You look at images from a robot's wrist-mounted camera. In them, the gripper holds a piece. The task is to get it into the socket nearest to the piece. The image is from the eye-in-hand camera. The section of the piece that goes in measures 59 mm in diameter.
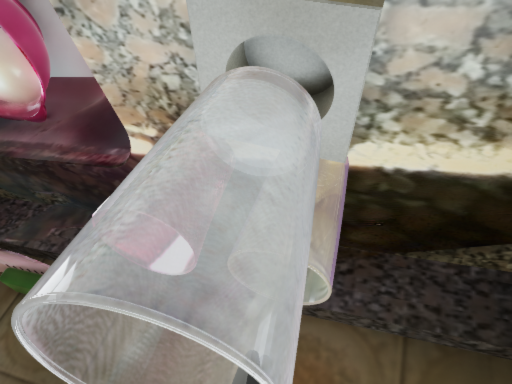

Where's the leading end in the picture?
(260, 123)

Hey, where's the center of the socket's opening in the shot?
(278, 87)

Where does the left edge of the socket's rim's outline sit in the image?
(226, 63)

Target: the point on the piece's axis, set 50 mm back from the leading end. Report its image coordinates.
(226, 200)

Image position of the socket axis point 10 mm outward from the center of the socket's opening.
(272, 98)

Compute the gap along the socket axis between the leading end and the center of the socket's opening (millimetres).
46.8 mm

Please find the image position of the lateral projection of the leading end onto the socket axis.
(251, 146)

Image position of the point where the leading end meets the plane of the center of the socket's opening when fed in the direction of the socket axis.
(287, 64)

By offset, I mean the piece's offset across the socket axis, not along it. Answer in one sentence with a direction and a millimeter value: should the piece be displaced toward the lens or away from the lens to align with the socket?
It should be displaced 15.8 mm away from the lens.

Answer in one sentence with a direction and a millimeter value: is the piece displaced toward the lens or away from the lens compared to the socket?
It is displaced 15.8 mm toward the lens.

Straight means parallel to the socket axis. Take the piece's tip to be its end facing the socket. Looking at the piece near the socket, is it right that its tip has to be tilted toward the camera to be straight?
Yes
